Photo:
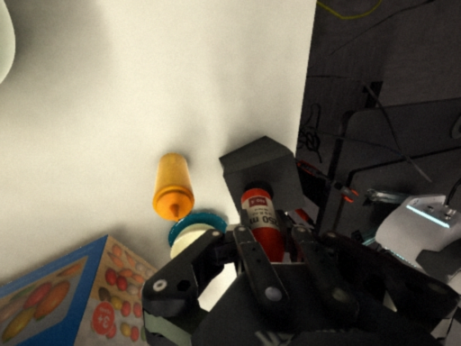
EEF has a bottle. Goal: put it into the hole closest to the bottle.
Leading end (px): (255, 198)
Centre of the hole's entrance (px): (258, 194)
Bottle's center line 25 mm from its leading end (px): (258, 215)
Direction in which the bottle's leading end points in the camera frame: [-0.02, -0.55, 0.84]
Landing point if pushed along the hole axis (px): (254, 194)

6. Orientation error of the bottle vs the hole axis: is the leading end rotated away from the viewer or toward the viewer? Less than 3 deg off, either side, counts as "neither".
Toward

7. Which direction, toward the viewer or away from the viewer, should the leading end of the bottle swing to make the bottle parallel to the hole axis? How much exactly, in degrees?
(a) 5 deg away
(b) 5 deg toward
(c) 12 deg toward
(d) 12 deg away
d
